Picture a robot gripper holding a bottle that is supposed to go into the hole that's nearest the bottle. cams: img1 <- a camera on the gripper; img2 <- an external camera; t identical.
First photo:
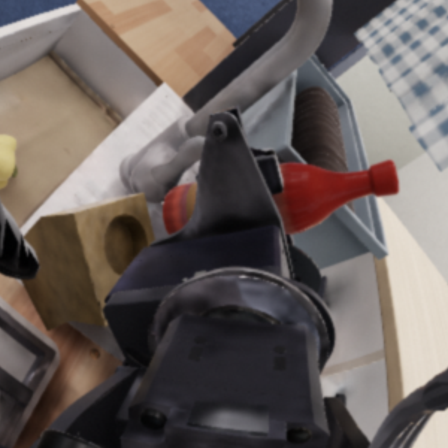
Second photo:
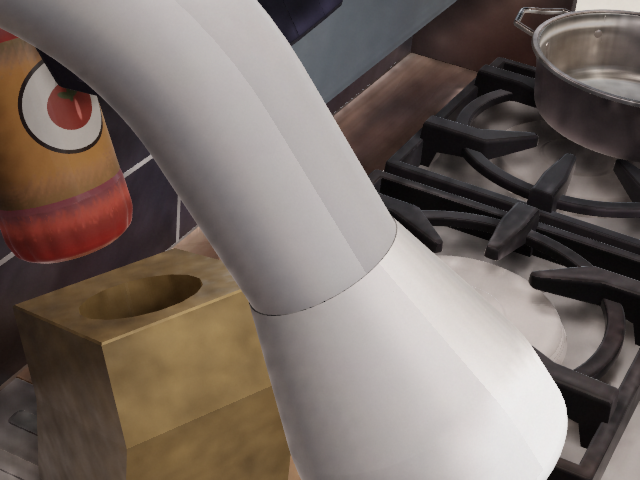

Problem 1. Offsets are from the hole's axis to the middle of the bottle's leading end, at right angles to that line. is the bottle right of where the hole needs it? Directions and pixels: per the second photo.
no
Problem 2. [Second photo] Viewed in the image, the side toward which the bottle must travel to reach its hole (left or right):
Right
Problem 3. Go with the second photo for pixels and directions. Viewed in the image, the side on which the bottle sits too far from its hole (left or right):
Left
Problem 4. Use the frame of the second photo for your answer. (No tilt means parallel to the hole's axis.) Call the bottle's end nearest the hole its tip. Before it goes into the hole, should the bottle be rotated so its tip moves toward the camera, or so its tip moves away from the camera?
It should be rotated so its tip moves toward the camera.
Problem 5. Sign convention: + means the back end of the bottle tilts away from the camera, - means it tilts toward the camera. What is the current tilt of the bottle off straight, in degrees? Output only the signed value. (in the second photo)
-2.6
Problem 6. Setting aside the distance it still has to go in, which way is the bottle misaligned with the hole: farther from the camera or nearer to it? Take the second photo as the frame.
Nearer
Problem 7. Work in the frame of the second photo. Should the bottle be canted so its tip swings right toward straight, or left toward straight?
Left
